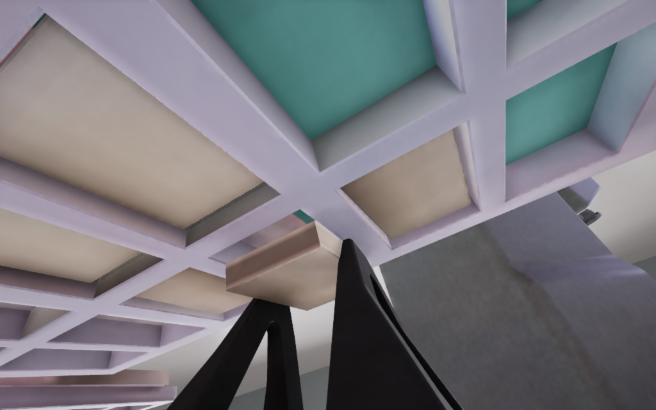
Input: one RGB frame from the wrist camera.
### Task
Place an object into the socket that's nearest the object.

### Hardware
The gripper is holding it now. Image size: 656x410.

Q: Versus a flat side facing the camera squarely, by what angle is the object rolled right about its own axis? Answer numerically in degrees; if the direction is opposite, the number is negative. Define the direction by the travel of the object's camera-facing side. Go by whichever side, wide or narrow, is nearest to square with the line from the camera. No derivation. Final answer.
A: -27
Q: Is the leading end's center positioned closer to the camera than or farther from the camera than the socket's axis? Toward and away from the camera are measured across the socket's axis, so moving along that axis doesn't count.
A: Closer
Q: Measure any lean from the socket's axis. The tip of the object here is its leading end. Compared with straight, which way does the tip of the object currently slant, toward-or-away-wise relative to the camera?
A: Toward the camera
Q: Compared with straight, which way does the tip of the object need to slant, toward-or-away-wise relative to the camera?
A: Away from the camera
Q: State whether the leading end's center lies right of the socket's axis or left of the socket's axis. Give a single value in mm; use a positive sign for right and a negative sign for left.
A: 3.7
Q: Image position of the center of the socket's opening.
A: (298, 258)
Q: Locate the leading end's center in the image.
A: (308, 263)
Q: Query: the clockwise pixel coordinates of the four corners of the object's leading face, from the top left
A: (224, 263), (315, 218), (371, 262), (303, 290)
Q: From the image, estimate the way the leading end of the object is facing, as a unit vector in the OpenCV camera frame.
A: [-0.22, -0.80, 0.56]
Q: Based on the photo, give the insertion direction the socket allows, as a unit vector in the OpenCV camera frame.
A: [-0.21, -0.78, 0.58]
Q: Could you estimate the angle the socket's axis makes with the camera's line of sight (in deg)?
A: 64
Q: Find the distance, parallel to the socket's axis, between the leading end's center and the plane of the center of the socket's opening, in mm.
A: 3.8 mm
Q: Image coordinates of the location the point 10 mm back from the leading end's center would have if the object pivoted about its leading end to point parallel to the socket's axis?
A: (312, 286)
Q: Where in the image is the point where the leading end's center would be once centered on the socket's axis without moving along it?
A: (299, 267)
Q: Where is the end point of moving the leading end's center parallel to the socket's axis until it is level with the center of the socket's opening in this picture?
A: (306, 254)
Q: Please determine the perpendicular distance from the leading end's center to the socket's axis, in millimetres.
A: 4.4
